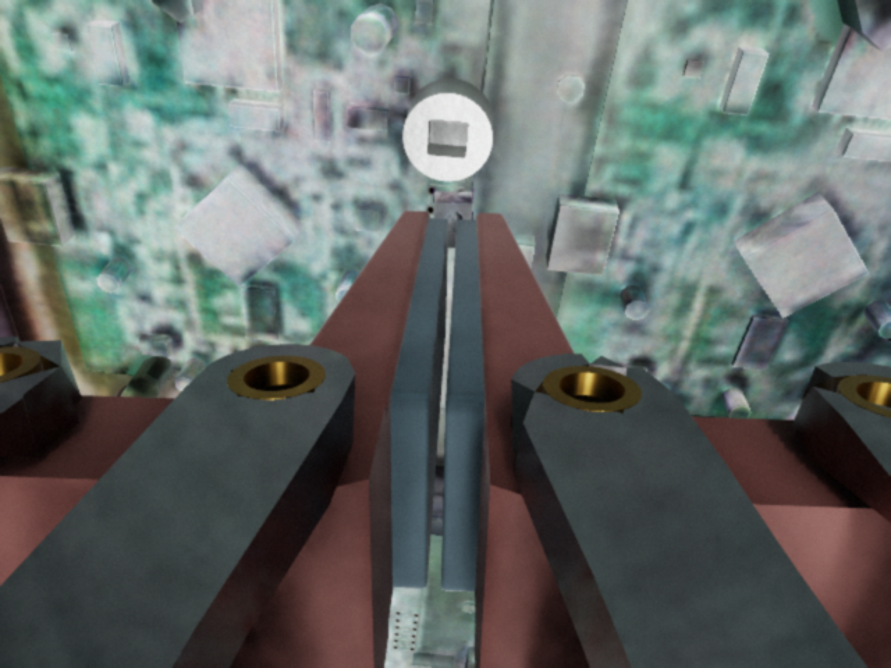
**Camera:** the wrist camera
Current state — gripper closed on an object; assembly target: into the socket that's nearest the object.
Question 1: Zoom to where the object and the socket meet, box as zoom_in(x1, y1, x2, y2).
zoom_in(380, 90, 560, 270)
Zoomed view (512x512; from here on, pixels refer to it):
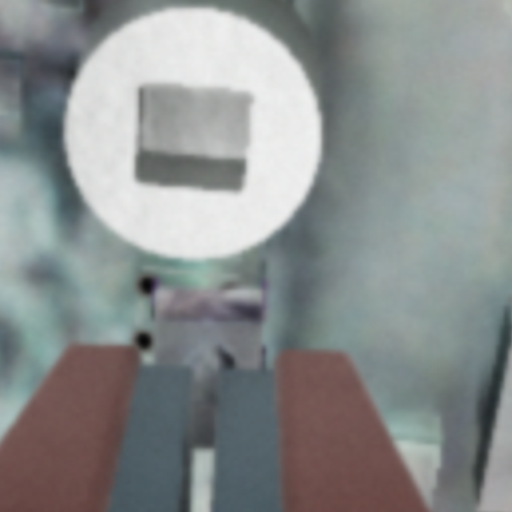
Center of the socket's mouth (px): (192, 138)
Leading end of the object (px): (210, 318)
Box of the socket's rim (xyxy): [133, 81, 253, 193]
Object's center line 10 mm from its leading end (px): (205, 420)
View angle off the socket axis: 20°
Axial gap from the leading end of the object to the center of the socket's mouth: 20 mm
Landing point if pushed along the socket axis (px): (224, 188)
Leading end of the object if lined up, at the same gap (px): (173, 262)
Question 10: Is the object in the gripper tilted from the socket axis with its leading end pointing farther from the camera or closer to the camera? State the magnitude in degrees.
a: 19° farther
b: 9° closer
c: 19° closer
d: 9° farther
b
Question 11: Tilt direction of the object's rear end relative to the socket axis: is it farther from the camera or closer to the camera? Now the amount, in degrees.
9° farther
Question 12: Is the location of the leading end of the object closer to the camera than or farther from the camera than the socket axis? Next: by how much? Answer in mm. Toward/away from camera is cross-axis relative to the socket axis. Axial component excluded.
3 mm farther
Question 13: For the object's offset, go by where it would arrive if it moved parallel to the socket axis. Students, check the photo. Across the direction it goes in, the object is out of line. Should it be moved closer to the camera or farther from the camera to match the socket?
Closer
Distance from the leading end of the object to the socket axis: 4 mm
